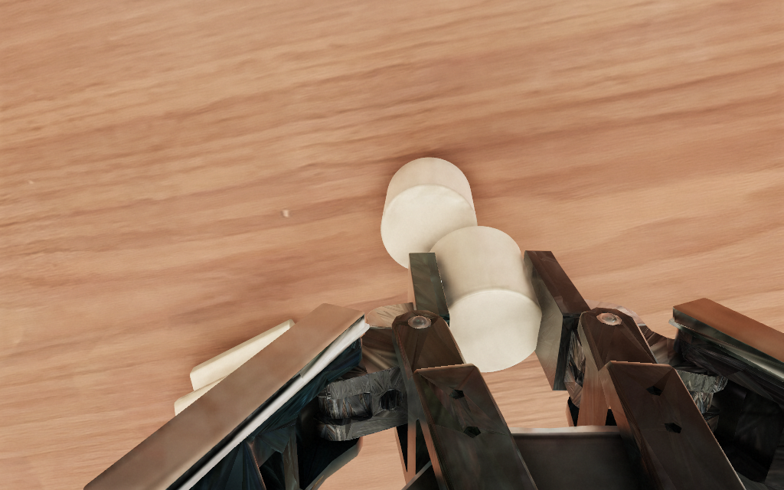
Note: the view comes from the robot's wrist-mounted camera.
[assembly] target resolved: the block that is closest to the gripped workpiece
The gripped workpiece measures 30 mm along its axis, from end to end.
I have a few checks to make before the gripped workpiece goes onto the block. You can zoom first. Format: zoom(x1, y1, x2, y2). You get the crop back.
zoom(280, 30, 610, 360)
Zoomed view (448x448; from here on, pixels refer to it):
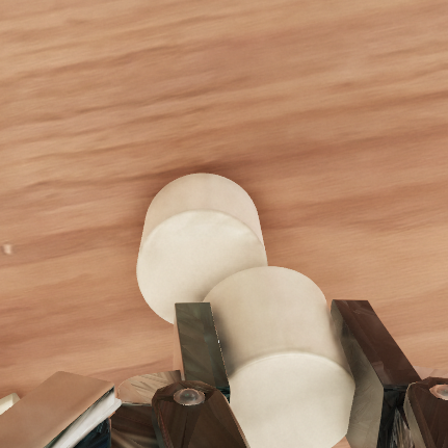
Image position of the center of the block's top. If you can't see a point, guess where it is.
(202, 272)
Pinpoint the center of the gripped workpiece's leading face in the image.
(261, 320)
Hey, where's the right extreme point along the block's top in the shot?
(268, 264)
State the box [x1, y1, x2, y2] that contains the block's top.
[137, 209, 268, 331]
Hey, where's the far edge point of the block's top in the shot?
(210, 331)
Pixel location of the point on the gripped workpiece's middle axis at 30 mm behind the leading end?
(283, 412)
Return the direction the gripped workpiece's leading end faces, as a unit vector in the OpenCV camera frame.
[-0.03, -0.55, 0.83]
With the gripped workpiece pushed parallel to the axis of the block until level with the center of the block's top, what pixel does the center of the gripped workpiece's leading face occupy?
(260, 314)
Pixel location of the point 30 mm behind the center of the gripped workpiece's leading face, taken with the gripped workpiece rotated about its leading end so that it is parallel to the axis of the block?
(275, 390)
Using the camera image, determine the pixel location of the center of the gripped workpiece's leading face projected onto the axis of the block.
(202, 278)
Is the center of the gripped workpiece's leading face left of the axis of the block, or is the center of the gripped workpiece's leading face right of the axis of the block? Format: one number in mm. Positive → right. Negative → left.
11.7
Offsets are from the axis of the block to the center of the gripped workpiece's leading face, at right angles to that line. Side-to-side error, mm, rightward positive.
11.7 mm
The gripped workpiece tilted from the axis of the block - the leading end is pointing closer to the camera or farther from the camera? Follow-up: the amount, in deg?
closer, 10°
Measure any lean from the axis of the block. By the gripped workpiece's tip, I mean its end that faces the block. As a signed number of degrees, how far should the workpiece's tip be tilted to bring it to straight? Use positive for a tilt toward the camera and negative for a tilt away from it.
-10°
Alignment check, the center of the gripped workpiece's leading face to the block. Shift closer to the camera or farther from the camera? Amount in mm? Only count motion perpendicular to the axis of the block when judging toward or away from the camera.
closer, 11.7 mm
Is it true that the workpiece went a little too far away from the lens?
Yes
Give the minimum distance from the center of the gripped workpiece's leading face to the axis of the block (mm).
16.5 mm
